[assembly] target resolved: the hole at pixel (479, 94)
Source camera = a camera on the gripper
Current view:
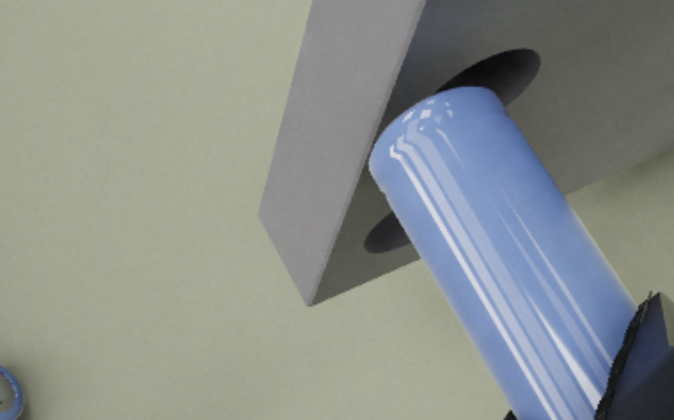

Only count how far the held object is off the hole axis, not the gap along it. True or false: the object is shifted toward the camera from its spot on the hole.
True
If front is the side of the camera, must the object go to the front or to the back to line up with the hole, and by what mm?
To the back, 12.9 mm.
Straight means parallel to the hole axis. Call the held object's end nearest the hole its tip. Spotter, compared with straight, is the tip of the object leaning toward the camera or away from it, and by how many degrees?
Away from the camera, 3.9°
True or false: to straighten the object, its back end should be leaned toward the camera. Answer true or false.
false
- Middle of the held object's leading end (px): [431, 129]
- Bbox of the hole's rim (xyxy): [415, 48, 540, 137]
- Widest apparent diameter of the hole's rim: 144 px
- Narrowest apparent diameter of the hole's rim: 53 px
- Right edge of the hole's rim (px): [540, 56]
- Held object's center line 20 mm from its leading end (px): [514, 260]
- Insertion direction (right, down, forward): [-0.54, -0.79, 0.31]
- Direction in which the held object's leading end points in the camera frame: [-0.54, -0.76, 0.37]
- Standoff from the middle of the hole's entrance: 5.8 mm
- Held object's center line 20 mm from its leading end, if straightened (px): [514, 264]
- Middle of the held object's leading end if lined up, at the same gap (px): [500, 128]
